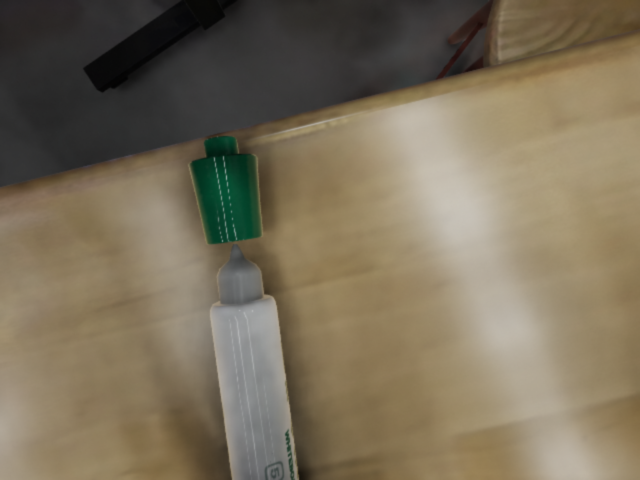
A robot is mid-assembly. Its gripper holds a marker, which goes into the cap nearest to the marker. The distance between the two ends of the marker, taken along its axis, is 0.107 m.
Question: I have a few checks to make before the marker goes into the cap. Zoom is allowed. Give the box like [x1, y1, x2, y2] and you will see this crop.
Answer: [130, 200, 320, 390]
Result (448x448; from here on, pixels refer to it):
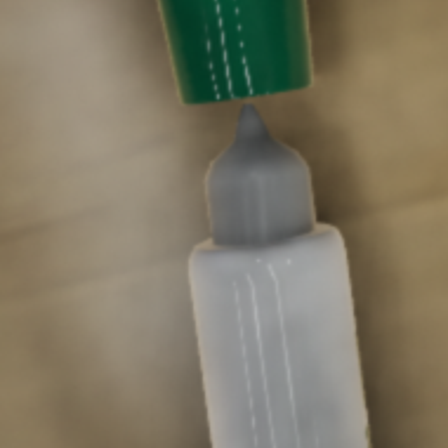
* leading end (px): (247, 104)
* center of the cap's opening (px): (247, 95)
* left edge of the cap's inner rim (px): (186, 104)
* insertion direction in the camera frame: [-0.14, -0.99, -0.05]
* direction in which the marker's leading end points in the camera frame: [-0.12, -0.99, -0.04]
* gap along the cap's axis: 0.9 mm
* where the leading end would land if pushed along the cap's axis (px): (246, 96)
